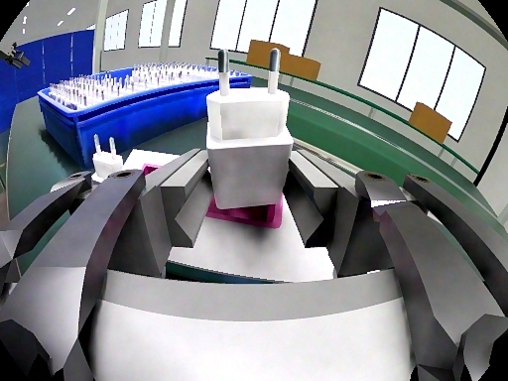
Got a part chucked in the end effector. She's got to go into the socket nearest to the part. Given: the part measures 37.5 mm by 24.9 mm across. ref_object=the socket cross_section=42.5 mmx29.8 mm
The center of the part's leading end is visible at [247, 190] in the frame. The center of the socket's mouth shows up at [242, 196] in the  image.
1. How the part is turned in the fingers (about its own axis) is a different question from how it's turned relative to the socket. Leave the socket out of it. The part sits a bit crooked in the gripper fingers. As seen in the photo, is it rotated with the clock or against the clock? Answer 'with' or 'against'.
against
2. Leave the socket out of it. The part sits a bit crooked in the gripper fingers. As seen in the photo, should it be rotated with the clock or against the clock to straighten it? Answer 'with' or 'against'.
with
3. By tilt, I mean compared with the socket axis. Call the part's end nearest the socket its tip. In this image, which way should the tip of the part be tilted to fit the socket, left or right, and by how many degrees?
Left, 5 degrees
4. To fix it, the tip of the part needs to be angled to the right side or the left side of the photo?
It needs to be angled to the left side.
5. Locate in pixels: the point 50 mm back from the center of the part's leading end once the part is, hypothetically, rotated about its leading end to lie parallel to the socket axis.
[257, 124]
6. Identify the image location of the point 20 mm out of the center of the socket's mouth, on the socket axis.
[244, 177]
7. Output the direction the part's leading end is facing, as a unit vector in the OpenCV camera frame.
[-0.03, 0.65, 0.76]
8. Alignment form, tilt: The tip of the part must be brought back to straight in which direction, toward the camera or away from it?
The tip must be brought back 8° away from the camera.
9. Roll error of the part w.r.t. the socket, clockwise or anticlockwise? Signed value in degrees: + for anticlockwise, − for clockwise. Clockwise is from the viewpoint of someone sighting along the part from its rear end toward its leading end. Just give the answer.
+16
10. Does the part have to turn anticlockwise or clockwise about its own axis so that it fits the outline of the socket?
Clockwise
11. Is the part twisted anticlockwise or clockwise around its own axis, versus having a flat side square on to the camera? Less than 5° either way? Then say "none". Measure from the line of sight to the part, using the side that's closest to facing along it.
Anticlockwise
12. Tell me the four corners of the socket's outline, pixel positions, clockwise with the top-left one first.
[214, 171], [277, 182], [273, 223], [203, 210]
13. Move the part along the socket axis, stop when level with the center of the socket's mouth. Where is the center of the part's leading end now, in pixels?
[246, 196]
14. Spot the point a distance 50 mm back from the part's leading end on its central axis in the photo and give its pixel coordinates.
[248, 115]
